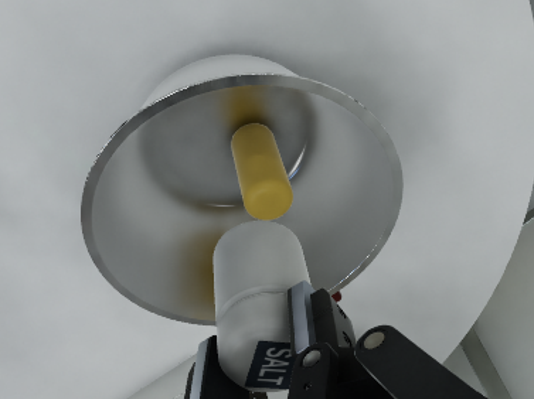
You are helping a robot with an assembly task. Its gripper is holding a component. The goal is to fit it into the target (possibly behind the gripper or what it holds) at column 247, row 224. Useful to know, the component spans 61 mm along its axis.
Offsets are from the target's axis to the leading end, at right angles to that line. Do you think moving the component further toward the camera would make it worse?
Yes

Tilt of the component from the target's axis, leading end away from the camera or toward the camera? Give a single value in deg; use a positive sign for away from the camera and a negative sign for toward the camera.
7

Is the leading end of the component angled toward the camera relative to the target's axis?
no

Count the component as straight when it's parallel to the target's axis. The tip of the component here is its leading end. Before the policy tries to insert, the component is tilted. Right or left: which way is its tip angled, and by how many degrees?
Right, 4 degrees

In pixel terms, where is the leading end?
[257, 253]

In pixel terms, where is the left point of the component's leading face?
[215, 261]

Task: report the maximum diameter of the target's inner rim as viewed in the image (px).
303 px

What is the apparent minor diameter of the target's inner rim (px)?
230 px

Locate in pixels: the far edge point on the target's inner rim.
[269, 315]

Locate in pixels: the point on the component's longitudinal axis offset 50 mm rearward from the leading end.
[270, 343]

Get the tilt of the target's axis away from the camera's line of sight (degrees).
43°

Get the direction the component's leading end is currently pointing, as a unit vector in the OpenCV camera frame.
[-0.21, -0.53, 0.82]

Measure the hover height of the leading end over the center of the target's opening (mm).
26.6 mm

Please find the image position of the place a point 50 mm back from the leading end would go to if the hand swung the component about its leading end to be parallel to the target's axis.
[282, 351]

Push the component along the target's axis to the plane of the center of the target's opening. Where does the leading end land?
[247, 212]
